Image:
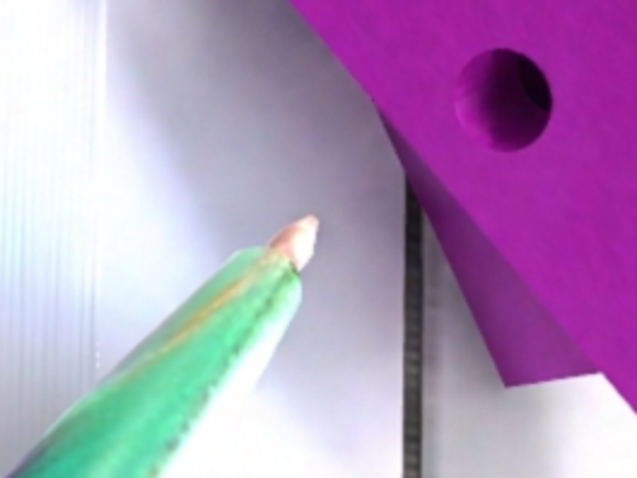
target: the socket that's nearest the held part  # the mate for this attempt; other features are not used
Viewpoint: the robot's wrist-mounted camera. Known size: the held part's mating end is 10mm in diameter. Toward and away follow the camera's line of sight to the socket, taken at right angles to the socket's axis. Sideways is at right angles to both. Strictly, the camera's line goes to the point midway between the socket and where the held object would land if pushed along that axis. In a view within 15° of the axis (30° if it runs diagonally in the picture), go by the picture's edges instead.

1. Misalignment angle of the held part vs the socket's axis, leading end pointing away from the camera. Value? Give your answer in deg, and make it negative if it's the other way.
-17
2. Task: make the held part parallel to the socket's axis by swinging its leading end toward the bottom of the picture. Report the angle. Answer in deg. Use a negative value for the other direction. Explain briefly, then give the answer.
Leading end at [312, 220]
30 mm back along its center line: [154, 424]
If it were straight, that would be at [153, 310]
The difference has a component of 101.6 px toward the bottom of the picture
At about 11.01 px/mm, that's 101.6 / 11.01 = 9.2 mm
Its tail end leans asin(9.2 / 30) = 18° that way, so its leading end points toward the top of the picture
Answer: 18
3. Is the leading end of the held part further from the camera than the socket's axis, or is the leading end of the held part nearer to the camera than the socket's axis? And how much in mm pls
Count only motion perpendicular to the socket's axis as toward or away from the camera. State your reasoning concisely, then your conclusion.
Leading end at [312, 220], socket at [502, 100]
Gap along the axis ≈ 38.9 mm
Pushed straight in, it lands at [475, 127]
Its miss has a component of 36.3 px further from the camera
Scale that way ≈ 8.25 px/mm
Offset = 36.3 / 8.25 = 4.4 mm
Answer: Further, 4.4 mm
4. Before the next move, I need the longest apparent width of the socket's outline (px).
105 px
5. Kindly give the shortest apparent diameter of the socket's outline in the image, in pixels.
96 px
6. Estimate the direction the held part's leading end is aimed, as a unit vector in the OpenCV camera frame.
[0.55, -0.70, 0.46]
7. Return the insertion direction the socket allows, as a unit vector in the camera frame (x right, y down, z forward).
[0.56, -0.38, 0.74]
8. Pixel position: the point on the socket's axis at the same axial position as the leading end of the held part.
[340, 191]
